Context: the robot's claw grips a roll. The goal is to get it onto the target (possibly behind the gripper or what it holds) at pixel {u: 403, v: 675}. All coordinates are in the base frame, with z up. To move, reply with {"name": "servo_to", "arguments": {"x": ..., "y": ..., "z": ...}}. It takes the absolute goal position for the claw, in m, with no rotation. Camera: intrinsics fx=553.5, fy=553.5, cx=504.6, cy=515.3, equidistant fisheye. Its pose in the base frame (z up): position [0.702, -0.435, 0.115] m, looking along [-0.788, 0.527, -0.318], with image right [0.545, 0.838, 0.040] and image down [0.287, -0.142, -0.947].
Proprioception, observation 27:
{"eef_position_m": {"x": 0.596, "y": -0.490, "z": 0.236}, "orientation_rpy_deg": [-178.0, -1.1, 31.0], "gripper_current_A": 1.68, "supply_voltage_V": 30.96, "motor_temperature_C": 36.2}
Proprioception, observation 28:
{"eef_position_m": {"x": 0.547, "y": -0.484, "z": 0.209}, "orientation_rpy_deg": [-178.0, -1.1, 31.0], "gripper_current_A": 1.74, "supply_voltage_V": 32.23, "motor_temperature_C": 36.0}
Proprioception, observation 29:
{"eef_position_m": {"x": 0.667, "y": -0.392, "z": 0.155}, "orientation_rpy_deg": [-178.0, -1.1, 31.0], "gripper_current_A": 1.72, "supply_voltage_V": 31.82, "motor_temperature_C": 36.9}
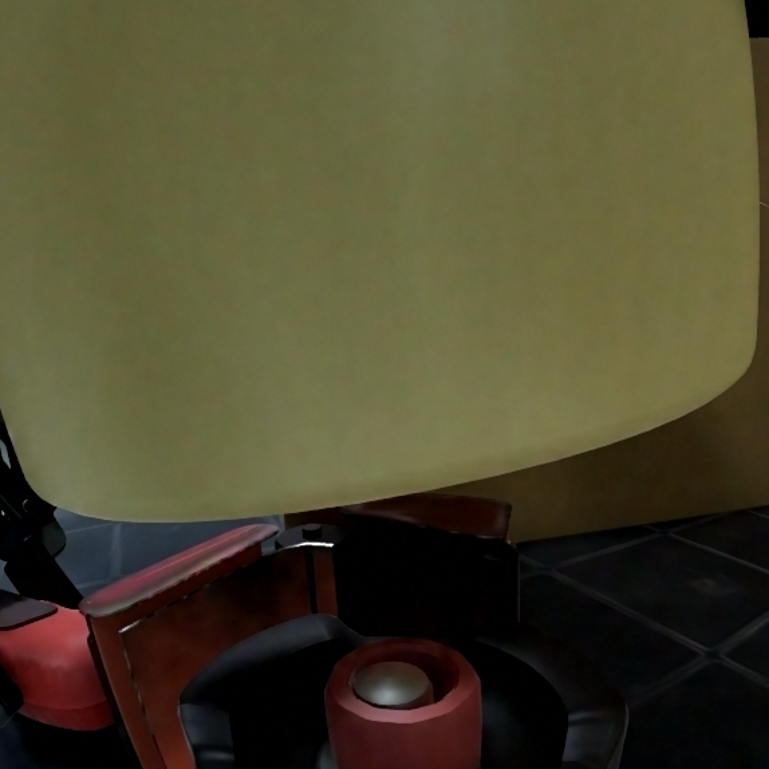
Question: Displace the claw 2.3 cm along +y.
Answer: {"name": "servo_to", "arguments": {"x": 0.667, "y": -0.369, "z": 0.155}}

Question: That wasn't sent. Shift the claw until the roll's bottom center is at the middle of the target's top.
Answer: {"name": "servo_to", "arguments": {"x": 0.679, "y": -0.394, "z": 0.110}}
